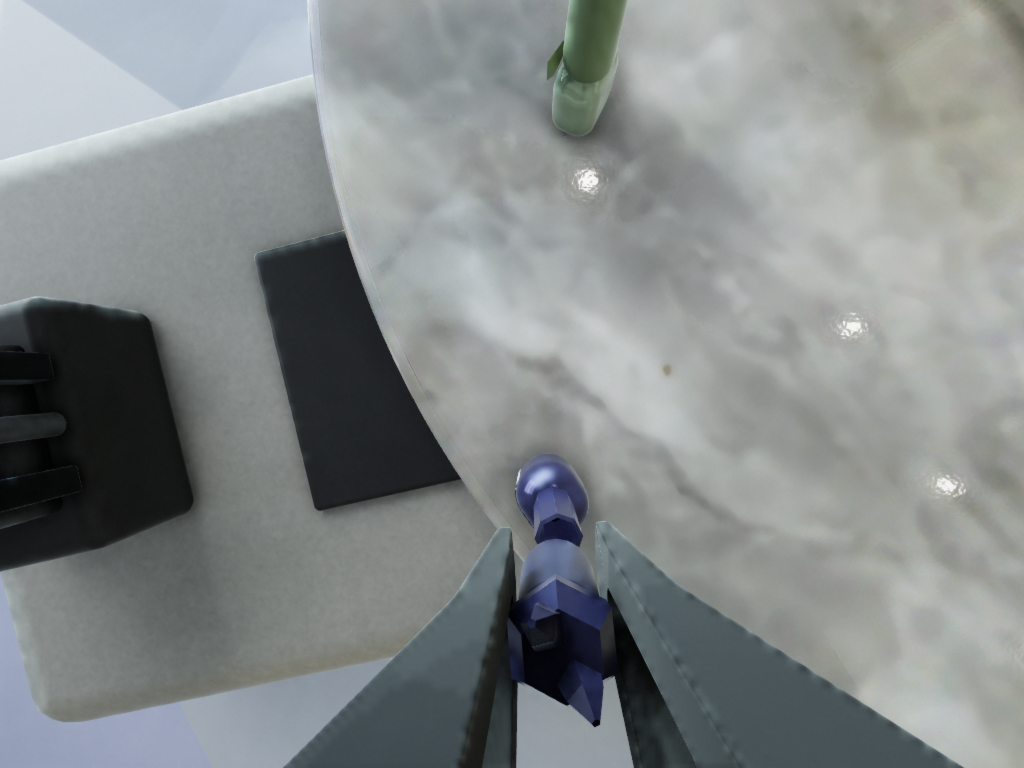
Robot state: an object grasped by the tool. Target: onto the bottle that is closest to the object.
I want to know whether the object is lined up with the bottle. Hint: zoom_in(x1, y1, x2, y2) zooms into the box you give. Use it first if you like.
zoom_in(410, 400, 710, 700)
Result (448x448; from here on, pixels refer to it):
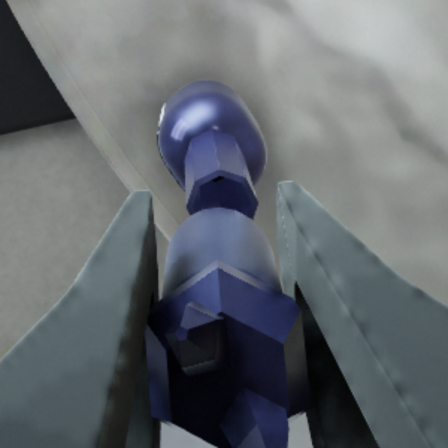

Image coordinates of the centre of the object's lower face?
(219, 261)

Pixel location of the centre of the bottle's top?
(222, 204)

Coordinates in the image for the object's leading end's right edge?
(273, 256)

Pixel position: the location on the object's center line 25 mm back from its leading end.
(222, 302)

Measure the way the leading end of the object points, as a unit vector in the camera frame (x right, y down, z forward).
[0.08, 0.14, 0.99]

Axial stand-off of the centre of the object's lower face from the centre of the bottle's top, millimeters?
21 mm

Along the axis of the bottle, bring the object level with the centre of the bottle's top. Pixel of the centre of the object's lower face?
(215, 222)

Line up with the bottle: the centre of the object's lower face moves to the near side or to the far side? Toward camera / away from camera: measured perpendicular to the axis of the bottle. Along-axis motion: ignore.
Near side

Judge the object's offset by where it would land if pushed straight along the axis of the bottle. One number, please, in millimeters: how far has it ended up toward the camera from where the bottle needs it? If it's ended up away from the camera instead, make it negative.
-4 mm

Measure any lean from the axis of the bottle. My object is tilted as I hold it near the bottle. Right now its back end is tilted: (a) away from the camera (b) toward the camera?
b

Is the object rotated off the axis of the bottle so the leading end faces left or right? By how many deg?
Right, 0.5°
